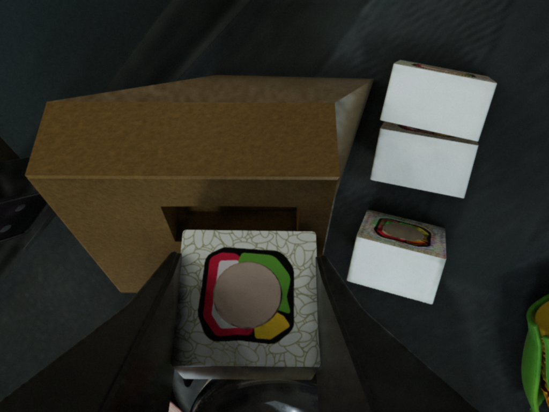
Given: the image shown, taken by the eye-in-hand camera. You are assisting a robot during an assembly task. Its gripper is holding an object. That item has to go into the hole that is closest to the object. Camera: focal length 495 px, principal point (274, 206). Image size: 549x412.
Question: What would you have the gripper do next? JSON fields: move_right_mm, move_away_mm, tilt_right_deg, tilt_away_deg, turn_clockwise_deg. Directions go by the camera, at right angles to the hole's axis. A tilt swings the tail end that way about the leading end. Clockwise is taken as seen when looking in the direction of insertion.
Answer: {"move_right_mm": -5.3, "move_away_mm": -1.6, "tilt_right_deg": 0, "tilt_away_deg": -2, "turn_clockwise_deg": -1}

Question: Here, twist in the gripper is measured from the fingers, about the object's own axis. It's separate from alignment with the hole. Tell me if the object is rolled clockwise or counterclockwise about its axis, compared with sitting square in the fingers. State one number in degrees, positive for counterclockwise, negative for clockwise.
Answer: 1

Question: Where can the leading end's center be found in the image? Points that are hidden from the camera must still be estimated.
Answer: (250, 245)

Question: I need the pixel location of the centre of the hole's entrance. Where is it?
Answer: (233, 225)

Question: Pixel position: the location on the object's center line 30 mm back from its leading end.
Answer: (247, 349)

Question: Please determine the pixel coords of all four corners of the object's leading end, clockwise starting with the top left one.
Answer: (182, 229), (316, 231), (309, 259), (192, 257)

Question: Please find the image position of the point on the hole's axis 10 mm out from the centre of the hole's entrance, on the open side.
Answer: (231, 256)

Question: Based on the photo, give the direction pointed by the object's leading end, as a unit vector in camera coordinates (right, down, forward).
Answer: [0.00, -0.89, 0.46]

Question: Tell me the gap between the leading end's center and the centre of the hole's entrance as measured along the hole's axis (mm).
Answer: 5.4 mm

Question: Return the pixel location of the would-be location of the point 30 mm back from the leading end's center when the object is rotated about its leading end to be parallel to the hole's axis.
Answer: (246, 348)

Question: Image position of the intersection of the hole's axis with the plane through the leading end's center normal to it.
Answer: (232, 242)

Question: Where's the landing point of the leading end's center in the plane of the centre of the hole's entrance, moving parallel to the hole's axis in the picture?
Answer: (250, 228)
